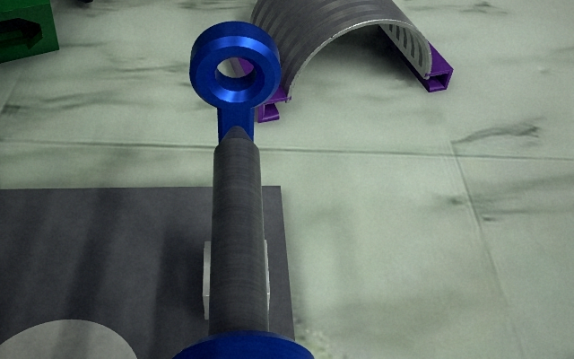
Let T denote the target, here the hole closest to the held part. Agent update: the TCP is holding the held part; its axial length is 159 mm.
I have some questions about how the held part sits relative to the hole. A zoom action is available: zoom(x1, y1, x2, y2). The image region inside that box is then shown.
zoom(100, 20, 330, 250)
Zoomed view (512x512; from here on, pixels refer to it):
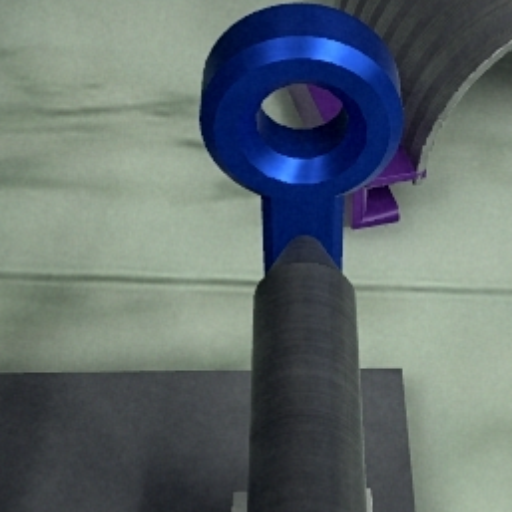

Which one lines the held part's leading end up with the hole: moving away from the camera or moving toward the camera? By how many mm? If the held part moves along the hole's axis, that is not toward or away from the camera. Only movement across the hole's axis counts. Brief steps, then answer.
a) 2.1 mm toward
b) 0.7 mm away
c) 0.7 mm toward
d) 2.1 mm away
Leading end at (304, 246), hole at (302, 133)
Gap along the axis ≈ 23.7 mm
Pushed straight in, it lands at (301, 129)
Its miss has a component of 4.2 px toward the camera
Scale that way ≈ 5.97 px/mm
Offset = 4.2 / 5.97 = 0.7 mm
=> b
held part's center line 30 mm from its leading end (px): (306, 437)
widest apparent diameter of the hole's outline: 120 px
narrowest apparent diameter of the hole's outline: 97 px
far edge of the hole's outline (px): (303, 181)
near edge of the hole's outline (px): (301, 82)
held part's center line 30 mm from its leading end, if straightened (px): (308, 438)
